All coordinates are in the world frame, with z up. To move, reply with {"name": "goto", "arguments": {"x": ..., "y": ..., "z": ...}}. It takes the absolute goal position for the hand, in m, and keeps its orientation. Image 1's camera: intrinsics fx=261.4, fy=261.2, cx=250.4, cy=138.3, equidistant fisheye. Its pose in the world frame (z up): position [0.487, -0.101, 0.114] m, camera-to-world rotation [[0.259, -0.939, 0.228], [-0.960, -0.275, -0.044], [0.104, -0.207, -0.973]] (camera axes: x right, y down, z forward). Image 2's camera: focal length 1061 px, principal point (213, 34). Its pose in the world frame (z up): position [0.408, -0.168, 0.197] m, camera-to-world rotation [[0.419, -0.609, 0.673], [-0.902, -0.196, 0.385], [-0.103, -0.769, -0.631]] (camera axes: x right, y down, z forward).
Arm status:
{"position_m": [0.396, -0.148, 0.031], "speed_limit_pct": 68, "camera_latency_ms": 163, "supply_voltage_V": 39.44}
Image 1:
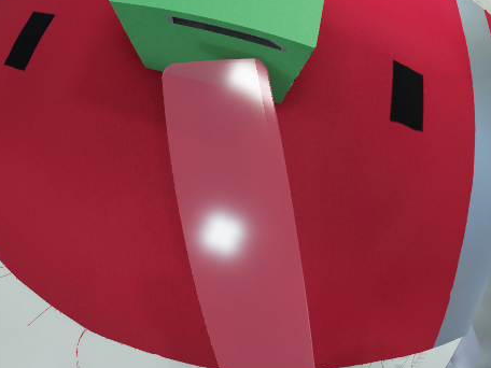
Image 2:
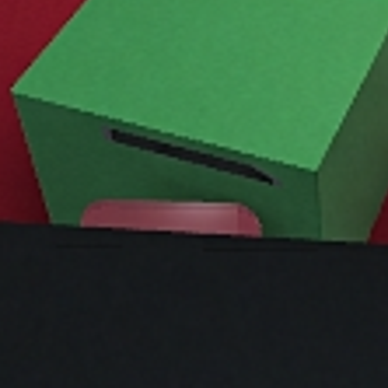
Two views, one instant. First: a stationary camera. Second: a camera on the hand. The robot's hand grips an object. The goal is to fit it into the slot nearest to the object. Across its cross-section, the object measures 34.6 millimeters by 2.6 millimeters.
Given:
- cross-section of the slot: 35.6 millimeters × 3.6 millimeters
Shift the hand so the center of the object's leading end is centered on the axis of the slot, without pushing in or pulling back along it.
{"name": "goto", "arguments": {"x": 0.396, "y": -0.149, "z": 0.038}}
